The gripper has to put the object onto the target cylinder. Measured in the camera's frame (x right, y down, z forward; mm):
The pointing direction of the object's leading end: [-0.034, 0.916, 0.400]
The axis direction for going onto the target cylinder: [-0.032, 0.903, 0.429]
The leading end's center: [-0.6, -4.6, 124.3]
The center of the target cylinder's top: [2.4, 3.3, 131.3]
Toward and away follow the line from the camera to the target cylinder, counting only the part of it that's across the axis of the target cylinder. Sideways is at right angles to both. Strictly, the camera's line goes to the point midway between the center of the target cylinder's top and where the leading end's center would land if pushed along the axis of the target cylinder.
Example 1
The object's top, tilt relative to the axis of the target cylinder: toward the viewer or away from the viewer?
Away
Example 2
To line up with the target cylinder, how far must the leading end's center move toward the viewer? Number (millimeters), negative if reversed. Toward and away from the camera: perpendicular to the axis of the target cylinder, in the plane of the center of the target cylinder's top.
-3
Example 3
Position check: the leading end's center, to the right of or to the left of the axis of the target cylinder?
Left
